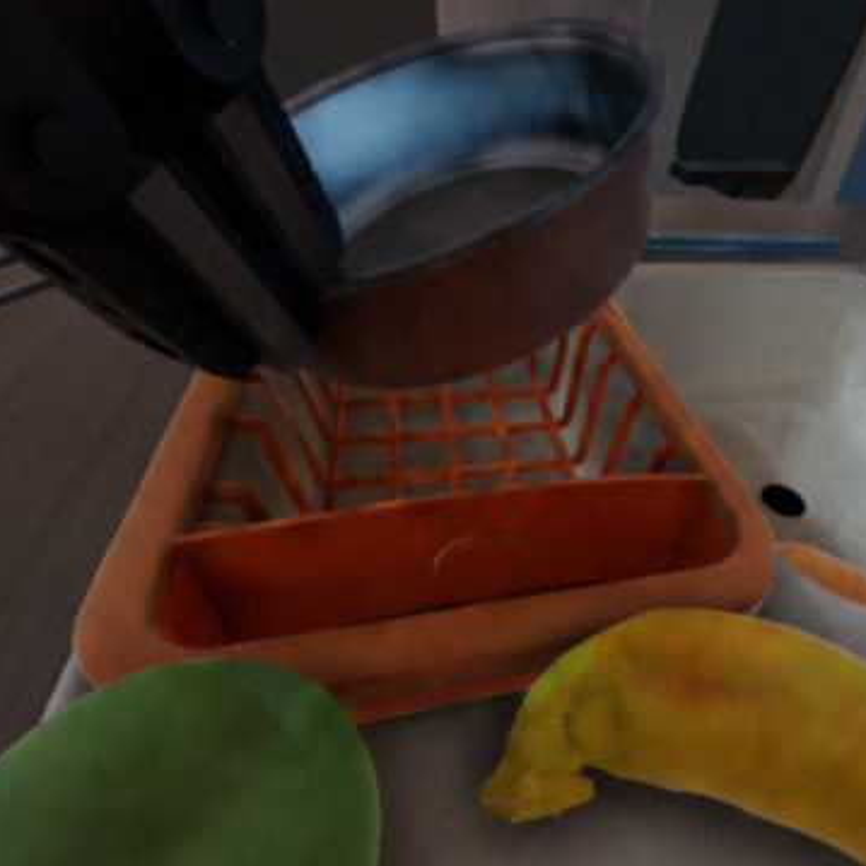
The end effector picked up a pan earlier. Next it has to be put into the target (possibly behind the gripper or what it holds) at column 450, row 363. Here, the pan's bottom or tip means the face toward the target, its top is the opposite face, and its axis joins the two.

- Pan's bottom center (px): (463, 254)
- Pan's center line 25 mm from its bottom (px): (417, 147)
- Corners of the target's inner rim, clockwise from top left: (273, 252), (570, 254), (763, 557), (115, 665)
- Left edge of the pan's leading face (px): (294, 302)
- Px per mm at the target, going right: 3.9
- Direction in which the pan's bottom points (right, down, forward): [0.22, 0.60, 0.77]
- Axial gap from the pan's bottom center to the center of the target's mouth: 28.5 mm
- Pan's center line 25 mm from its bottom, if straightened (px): (462, 136)
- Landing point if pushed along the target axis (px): (465, 357)
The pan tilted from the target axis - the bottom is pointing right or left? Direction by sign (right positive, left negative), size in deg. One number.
21
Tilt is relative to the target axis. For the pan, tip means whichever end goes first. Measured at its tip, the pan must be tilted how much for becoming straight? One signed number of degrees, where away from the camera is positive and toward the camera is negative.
-10°
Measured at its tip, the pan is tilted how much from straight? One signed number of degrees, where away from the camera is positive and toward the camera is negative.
+10°
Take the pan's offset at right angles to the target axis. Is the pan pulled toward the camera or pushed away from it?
pushed
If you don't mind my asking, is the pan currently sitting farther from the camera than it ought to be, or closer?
farther
